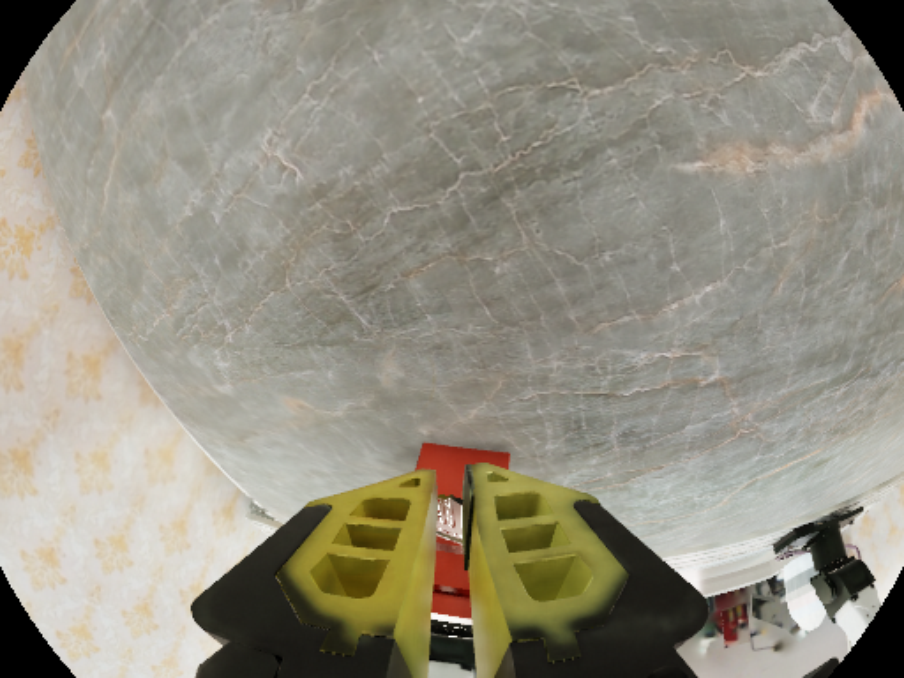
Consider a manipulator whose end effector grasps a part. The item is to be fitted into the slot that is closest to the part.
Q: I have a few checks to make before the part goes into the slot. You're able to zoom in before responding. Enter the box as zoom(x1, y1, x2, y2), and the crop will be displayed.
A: zoom(340, 450, 520, 630)
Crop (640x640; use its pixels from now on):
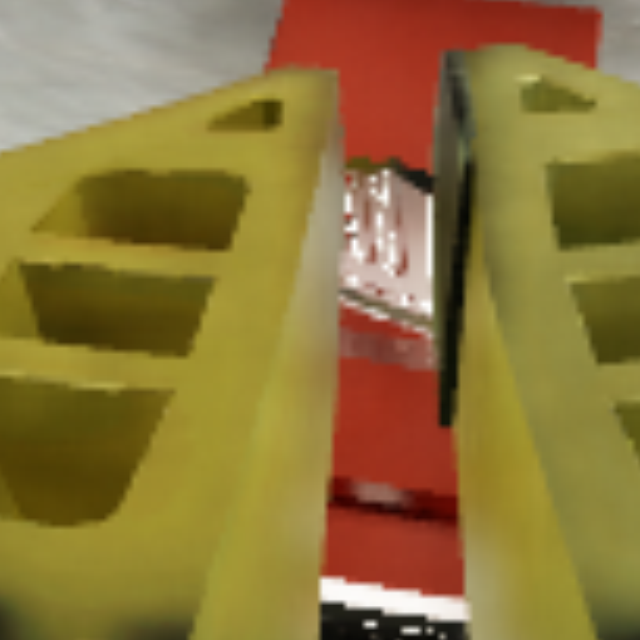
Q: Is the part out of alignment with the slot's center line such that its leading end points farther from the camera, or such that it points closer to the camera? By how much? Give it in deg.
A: Farther, 5°
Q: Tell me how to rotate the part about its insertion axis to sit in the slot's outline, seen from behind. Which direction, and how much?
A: Counterclockwise, 12 degrees
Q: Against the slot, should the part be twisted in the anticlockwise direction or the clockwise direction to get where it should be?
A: anticlockwise
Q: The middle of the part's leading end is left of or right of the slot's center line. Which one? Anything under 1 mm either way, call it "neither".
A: neither
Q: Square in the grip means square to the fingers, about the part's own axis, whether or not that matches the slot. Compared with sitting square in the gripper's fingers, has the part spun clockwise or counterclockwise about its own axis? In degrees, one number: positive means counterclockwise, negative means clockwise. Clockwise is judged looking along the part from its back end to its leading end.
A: -23
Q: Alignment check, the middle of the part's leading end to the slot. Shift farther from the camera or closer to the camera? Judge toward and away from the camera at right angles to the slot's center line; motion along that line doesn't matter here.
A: Farther
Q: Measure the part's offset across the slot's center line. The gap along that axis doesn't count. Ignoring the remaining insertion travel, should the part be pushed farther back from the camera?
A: Yes.
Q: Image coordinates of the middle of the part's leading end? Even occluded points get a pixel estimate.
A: [399, 317]
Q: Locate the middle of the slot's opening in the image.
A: [400, 351]
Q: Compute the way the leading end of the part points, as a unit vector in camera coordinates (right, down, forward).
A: [0.02, 0.73, 0.69]
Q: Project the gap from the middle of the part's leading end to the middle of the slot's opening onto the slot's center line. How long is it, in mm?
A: Can't tell exactly from this far: roughly 10 to 29 mm. A closer look would help.
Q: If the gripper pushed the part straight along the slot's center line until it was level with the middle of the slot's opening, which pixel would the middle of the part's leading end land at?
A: [403, 374]
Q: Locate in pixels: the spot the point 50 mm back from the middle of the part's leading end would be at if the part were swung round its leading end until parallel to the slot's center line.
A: [386, 124]
